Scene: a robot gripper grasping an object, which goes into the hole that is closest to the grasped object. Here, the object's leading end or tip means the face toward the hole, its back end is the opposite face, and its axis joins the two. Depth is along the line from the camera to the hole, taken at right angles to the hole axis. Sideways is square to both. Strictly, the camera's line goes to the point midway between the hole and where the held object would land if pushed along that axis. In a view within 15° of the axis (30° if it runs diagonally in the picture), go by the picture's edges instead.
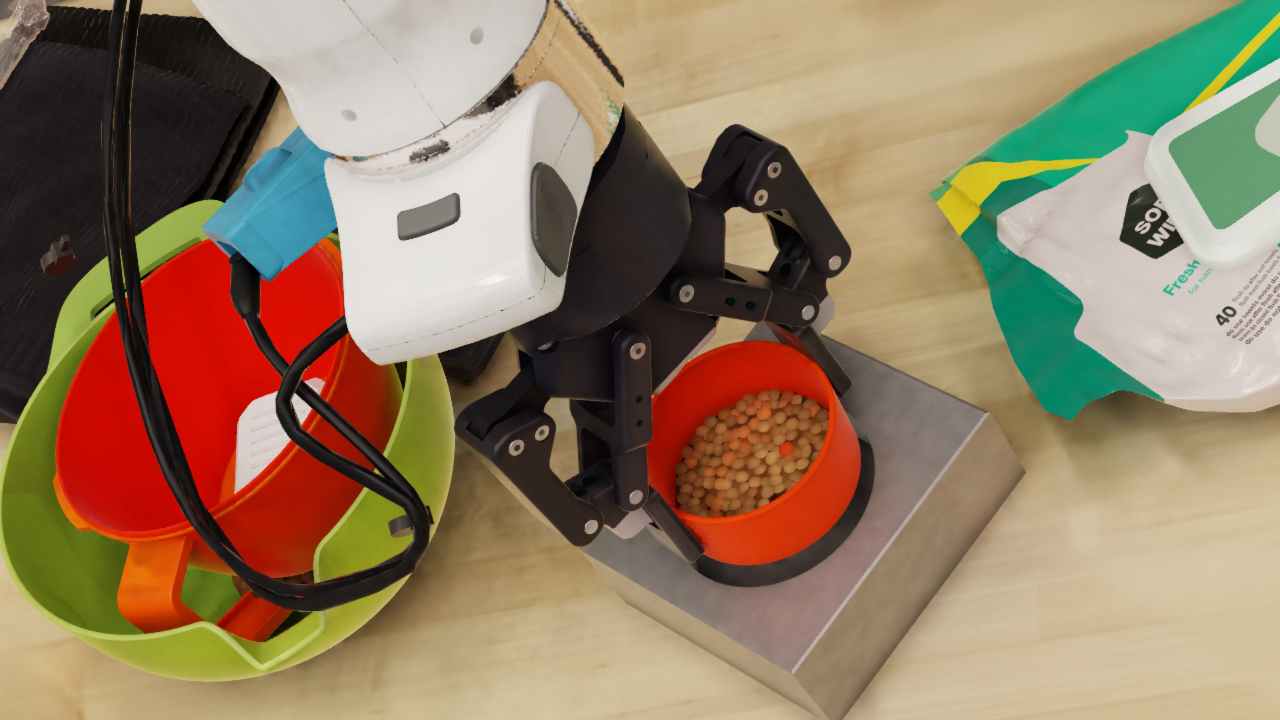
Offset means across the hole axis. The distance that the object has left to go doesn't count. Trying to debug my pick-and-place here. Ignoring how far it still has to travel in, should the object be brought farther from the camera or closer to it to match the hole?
Closer

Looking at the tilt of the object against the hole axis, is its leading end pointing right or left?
left

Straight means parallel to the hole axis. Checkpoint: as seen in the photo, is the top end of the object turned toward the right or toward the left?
right

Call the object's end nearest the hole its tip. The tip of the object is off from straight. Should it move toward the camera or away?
toward

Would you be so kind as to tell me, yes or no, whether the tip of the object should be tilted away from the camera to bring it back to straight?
No

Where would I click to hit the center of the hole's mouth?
(771, 490)

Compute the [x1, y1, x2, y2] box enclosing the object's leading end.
[671, 391, 861, 565]

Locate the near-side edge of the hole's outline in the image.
(823, 560)

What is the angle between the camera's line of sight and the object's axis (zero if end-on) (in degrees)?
37°

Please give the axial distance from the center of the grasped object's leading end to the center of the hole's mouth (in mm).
6 mm

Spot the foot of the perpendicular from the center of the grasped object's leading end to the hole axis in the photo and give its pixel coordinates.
(764, 481)

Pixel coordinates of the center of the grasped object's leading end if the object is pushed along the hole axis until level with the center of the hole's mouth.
(771, 485)

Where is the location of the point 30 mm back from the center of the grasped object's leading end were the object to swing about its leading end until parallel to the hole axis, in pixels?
(731, 432)
